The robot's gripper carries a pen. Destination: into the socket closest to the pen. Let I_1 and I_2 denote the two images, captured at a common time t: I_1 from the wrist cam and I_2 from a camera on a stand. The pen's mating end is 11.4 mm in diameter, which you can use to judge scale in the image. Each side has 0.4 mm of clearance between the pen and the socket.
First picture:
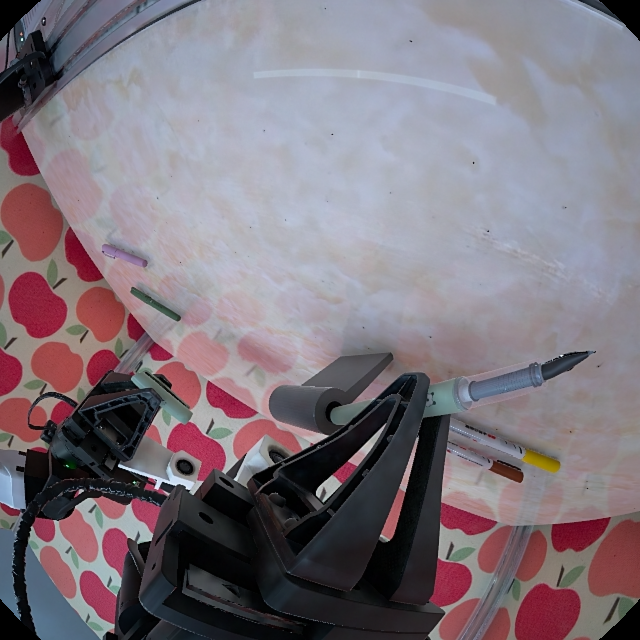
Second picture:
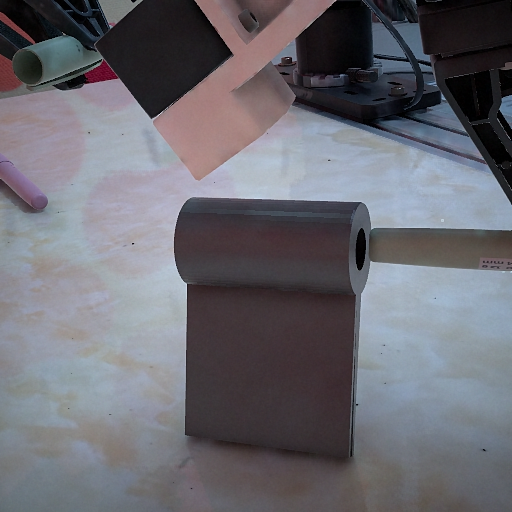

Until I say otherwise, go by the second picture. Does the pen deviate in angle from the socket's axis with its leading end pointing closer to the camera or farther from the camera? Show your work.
If it were straight, the pen would be seen about 77° from end-on
It's seen about 89° from end-on
Its rear end leans 89 - 77 = 12° farther from the camera, so its leading end points closer to the camera
Answer: Closer
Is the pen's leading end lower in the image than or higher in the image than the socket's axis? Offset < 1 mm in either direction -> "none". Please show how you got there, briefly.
Leading end at (368, 244), socket at (360, 249)
Gap along the axis ≈ 2.7 mm
Pushed straight in, it lands at (359, 244)
Its miss has a component of 4.9 px up in the image
Scale that way ≈ 3.49 px/mm
Offset = 4.9 / 3.49 = 1.4 mm
Answer: Higher
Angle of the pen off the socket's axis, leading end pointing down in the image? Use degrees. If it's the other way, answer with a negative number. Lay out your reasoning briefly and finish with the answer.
Leading end at (368, 244)
30 mm back along its center line: (476, 249)
If it were straight, that would be at (476, 249)
The difference has a component of 0.6 px up in the image
At about 3.62 px/mm, that's 0.6 / 3.62 = 0.2 mm
Its rear end leans asin(0.2 / 30) = 0° that way
Answer: 0
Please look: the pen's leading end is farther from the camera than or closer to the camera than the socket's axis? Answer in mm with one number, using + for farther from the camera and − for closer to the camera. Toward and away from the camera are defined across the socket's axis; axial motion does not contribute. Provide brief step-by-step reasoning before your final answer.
The second picture: leading end at (368, 244), socket at (360, 249)
The first picture: leading end at (336, 416), socket at (334, 412)
Let g be the gap along the axis, d the offset away from the second picture's camera, and s the offset downward in the second picture
s ≈ -1.4 mm
In the second picture it looks 2.2 mm out along the axis: 0.97 g + 0.24 d = 2.2
In the first picture it looks 2.1 mm across the axis (down is positive): -0.75 d - 0.66 s = 2.1
Solving: g = 2.7 mm, d = -1.6 mm
Answer: -1.6
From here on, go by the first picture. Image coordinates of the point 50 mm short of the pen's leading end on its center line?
(402, 406)
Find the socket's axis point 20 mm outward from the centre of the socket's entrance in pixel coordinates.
(359, 415)
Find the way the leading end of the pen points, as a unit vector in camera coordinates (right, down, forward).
[-0.49, 0.34, 0.80]
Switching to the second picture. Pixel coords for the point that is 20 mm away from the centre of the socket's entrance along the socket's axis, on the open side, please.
(430, 252)
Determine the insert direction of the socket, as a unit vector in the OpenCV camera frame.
[-0.93, -0.05, 0.36]
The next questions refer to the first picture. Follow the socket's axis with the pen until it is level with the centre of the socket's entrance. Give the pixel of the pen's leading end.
(333, 415)
